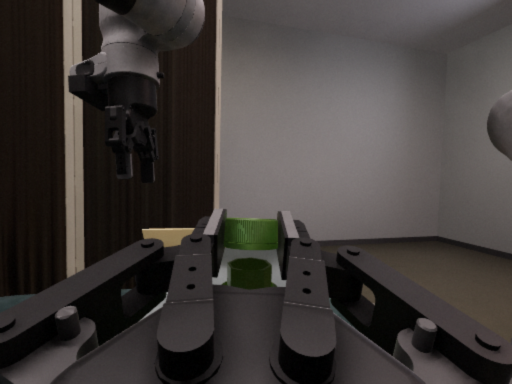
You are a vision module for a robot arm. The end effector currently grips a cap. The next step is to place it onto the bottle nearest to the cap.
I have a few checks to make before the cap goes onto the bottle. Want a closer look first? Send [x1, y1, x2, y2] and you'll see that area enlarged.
[210, 180, 310, 280]
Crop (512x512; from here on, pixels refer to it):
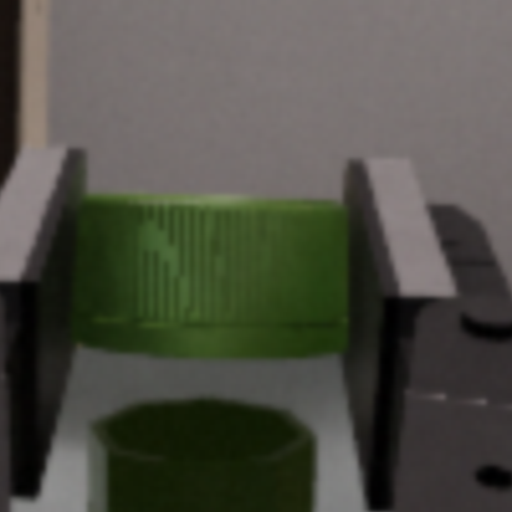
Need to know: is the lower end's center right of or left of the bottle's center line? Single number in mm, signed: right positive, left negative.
+0.5
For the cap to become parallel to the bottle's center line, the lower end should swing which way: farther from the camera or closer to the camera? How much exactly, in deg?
farther, 8°
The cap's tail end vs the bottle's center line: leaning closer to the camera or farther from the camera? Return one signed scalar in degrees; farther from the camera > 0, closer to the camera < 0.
+8
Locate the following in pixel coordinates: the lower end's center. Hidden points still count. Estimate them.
[209, 343]
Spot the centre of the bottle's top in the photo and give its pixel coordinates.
[202, 429]
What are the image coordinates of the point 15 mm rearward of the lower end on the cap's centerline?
[213, 204]
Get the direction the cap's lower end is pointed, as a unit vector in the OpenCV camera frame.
[-0.03, 1.00, -0.09]
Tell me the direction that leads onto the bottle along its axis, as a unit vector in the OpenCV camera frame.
[-0.02, 1.00, 0.05]
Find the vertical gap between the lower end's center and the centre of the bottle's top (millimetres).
9.6 mm
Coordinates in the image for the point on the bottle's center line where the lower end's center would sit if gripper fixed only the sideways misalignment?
[204, 342]
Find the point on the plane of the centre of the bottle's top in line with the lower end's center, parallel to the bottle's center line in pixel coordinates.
[207, 430]
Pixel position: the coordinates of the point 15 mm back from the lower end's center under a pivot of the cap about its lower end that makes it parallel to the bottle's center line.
[212, 206]
